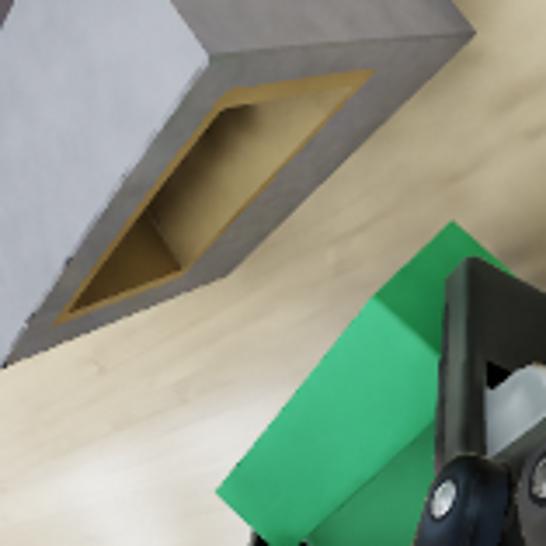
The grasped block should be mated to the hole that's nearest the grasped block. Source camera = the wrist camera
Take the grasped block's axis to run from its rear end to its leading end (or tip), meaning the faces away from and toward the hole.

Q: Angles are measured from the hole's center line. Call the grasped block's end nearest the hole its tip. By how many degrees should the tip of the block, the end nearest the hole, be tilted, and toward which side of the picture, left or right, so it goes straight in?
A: 15° to the right
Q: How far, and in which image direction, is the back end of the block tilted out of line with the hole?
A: 15° to the right
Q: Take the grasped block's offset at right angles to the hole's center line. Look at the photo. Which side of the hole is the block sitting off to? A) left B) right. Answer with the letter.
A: B
